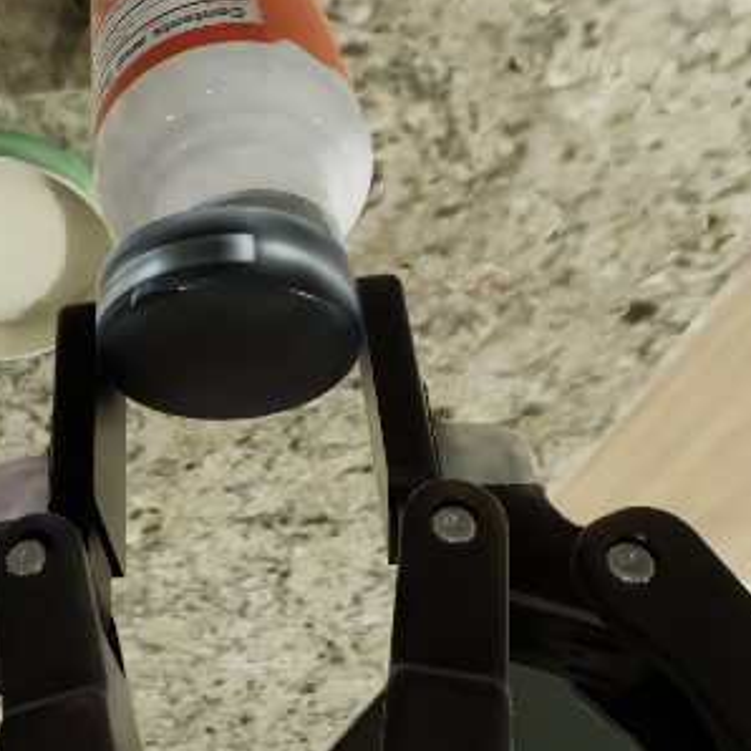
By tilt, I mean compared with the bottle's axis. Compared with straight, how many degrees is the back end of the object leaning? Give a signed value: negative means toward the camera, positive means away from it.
+11.8°
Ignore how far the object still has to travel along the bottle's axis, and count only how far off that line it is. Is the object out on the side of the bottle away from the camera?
No
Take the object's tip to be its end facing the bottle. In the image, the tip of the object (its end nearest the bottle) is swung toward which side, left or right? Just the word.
right
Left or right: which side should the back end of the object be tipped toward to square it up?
Right
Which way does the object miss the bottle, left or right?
left
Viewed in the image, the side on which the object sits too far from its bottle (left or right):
Left
